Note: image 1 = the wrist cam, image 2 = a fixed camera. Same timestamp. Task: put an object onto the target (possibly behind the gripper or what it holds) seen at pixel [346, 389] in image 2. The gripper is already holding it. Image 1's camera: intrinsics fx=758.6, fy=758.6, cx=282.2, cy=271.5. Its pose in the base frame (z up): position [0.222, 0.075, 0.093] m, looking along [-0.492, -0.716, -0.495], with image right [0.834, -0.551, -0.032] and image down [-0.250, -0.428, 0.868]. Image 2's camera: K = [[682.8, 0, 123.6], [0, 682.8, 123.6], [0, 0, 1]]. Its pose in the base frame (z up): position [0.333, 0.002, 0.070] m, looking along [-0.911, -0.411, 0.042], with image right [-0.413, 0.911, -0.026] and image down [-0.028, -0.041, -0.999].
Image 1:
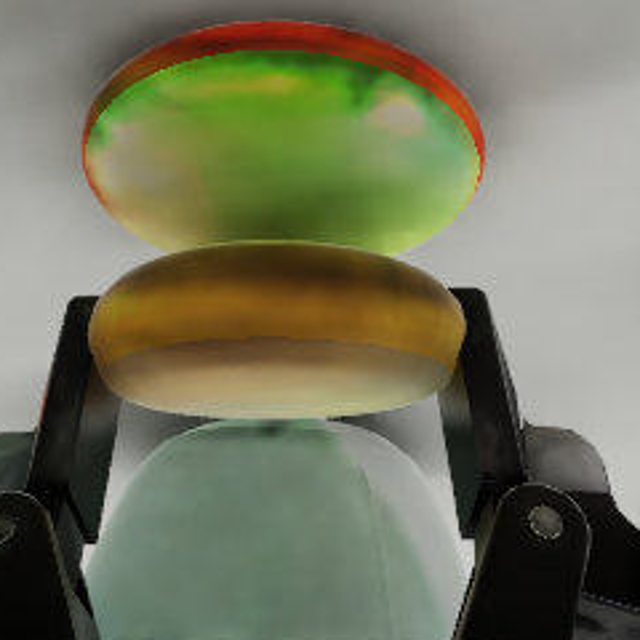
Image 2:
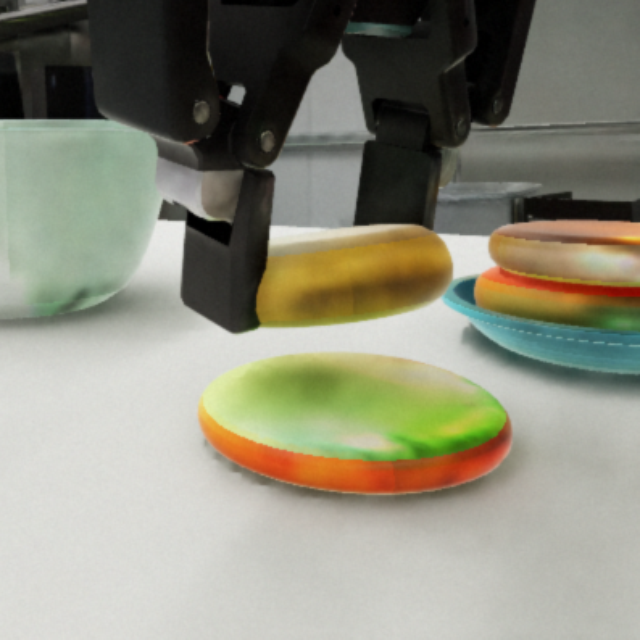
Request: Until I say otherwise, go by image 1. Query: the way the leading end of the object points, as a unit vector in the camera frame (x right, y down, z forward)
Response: [0.01, -0.93, 0.36]

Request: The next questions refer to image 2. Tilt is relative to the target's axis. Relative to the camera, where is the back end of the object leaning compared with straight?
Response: Away from the camera

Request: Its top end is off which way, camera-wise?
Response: Away from the camera.

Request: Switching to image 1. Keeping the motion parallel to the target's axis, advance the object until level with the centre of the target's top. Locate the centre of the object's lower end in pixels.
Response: (284, 208)

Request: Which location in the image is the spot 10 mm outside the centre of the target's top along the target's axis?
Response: (276, 237)

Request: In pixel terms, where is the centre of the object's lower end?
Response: (280, 291)

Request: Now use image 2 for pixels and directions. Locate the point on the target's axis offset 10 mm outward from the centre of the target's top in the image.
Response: (345, 348)

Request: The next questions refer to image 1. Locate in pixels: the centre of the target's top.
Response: (278, 192)

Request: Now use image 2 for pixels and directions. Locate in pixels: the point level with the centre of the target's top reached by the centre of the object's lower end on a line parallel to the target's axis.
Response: (327, 385)

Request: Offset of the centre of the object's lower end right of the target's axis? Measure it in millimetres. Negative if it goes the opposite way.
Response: -4.5

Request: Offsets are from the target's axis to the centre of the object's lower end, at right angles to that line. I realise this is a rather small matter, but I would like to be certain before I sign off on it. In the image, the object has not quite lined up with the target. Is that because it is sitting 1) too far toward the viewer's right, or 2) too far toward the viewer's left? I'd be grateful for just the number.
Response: 2

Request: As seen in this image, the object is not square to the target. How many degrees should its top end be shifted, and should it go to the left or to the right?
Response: 7 degrees, to the right

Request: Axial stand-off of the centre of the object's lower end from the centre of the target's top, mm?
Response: 18.3 mm

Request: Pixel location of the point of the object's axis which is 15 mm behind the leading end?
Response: (315, 252)

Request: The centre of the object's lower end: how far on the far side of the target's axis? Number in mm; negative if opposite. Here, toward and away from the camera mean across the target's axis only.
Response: 2.5

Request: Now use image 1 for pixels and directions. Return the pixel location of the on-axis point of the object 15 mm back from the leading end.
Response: (280, 372)

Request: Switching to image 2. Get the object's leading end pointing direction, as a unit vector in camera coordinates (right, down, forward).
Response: [0.12, 0.98, -0.15]

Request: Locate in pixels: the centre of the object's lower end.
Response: (325, 311)

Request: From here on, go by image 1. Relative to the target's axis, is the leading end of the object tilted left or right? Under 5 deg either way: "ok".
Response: ok
